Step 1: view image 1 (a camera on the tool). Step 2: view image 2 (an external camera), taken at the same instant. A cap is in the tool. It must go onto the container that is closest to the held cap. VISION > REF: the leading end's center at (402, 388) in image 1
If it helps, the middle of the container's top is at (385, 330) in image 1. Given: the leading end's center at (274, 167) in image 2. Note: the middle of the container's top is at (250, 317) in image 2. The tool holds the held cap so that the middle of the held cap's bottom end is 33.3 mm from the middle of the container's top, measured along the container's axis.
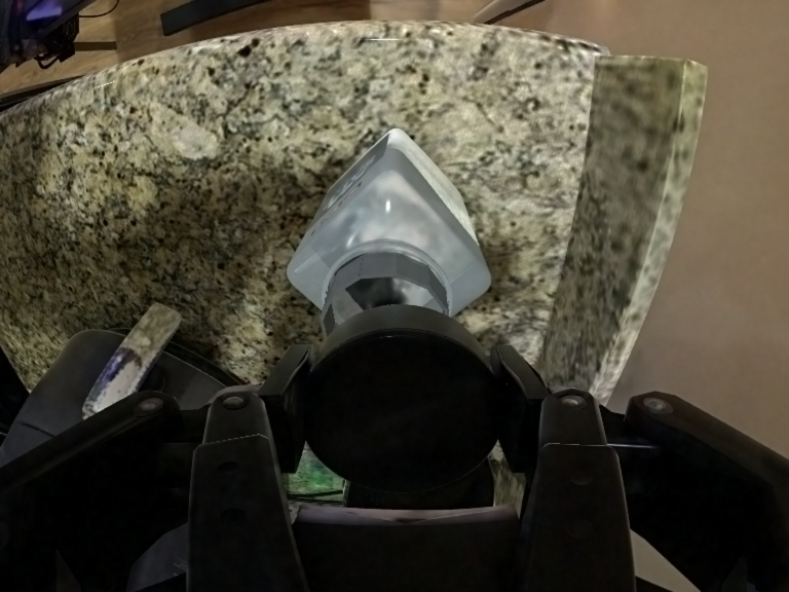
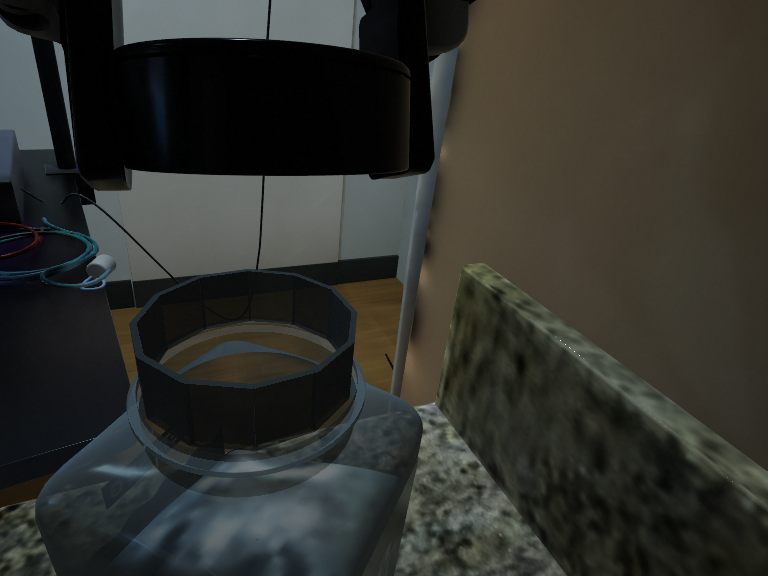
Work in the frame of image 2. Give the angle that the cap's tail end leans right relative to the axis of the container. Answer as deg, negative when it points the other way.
-2
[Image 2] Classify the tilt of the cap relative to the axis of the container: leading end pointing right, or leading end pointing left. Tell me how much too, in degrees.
Right, 2°
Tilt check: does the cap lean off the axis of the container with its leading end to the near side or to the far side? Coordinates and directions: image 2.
Near side
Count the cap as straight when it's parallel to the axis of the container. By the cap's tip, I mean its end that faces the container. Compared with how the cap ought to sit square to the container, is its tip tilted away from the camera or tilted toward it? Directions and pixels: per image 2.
Toward it
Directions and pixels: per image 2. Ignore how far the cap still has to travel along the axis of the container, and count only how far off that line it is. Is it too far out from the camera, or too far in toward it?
Too far out from the camera, 4.8 mm.
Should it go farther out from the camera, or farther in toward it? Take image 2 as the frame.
Farther in toward the camera, 4.8 mm.
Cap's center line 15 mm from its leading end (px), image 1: (402, 418)
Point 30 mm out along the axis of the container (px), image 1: (381, 388)
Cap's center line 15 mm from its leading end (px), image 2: (270, 88)
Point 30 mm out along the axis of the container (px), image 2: (246, 188)
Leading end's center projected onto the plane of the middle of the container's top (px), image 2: (275, 306)
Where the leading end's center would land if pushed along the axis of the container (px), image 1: (402, 322)
